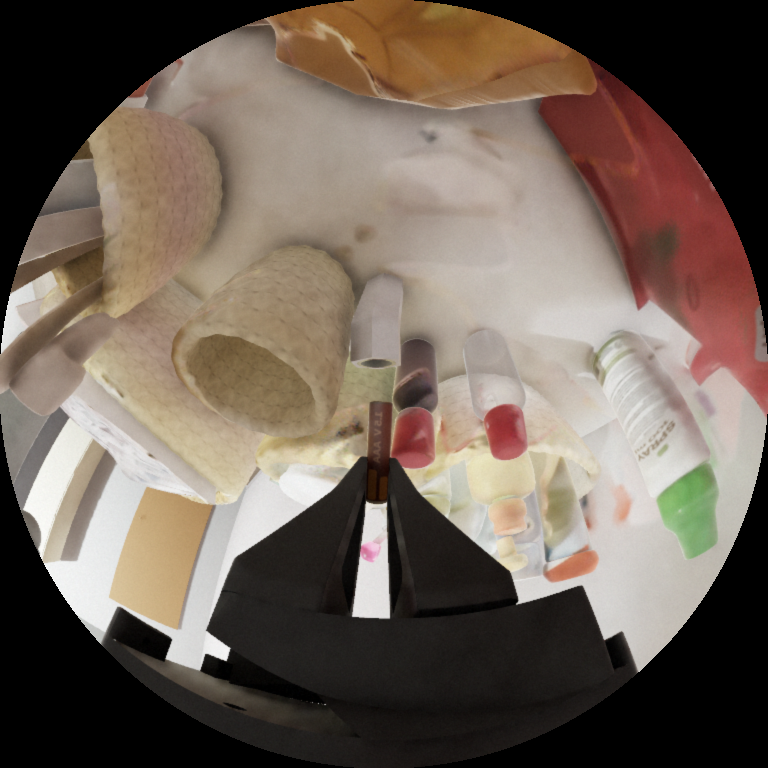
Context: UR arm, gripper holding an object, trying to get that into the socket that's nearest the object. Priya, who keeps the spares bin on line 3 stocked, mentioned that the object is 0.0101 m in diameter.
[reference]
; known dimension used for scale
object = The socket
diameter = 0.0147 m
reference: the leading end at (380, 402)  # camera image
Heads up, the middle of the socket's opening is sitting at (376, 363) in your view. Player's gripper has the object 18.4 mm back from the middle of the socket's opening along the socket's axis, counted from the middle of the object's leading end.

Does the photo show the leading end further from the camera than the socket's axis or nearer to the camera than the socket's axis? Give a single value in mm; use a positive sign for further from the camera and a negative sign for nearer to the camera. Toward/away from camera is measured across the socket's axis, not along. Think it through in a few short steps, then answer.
Leading end at (380, 402), socket at (376, 363)
Gap along the axis ≈ 18.4 mm
Pushed straight in, it lands at (380, 360)
Its miss has a component of 3.5 px nearer to the camera
Scale that way ≈ 0.52 px/mm
Offset = 3.5 / 0.52 = 6.7 mm
So: -6.7
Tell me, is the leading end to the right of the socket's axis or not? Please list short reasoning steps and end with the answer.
Leading end at (380, 402), socket at (376, 363)
Gap along the axis ≈ 18.4 mm
Pushed straight in, it lands at (380, 360)
Its miss has a component of 3.9 px to the right
Scale that way ≈ 2.22 px/mm
Offset = 3.9 / 2.22 = 1.8 mm
So: yes
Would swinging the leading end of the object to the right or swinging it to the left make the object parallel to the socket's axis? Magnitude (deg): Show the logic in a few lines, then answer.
Leading end at (380, 402)
30 mm back along its center line: (377, 471)
If it were straight, that would be at (381, 471)
The difference has a component of 4.0 px to the left
At about 2.34 px/mm, that's 4.0 / 2.34 = 1.7 mm
Its back end leans asin(1.7 / 30) = 3° that way, so its leading end points to the right
So: left, 3°
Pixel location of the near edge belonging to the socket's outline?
(376, 359)
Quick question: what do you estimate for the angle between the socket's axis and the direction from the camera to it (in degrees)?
77°
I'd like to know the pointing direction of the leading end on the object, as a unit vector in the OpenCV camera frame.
[0.04, -0.99, 0.13]
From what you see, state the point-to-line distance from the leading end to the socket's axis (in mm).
6.9 mm
